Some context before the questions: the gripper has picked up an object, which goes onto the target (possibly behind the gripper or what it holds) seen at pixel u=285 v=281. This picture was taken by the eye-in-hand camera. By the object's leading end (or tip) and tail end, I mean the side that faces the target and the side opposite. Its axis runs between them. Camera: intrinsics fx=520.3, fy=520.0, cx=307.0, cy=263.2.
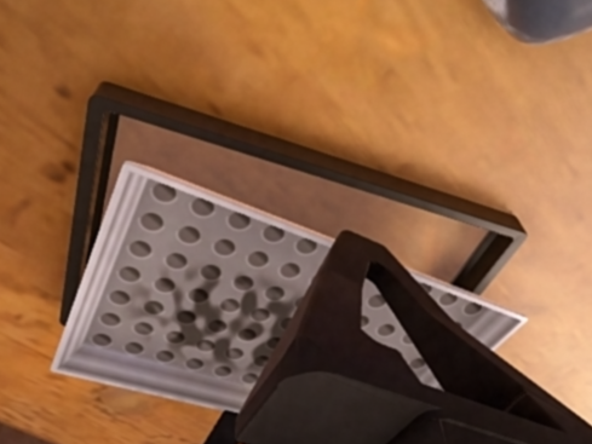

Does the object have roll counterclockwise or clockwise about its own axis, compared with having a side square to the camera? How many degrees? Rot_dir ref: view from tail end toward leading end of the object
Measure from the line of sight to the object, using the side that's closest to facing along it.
30° clockwise
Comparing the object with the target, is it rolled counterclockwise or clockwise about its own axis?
Clockwise
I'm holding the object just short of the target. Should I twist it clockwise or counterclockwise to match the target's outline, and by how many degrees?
Counterclockwise, 7 degrees.
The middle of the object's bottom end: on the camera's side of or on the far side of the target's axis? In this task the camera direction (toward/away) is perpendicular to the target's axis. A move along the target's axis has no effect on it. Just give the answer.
Far side
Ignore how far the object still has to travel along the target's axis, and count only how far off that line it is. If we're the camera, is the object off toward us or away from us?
away from us
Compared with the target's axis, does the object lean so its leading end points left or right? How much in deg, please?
1° left
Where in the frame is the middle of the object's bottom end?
[289, 320]
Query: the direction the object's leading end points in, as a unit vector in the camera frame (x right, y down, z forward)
[-0.08, -0.65, 0.76]
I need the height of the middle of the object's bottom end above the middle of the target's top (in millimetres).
12
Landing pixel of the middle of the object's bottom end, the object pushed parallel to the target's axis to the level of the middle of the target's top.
[287, 295]
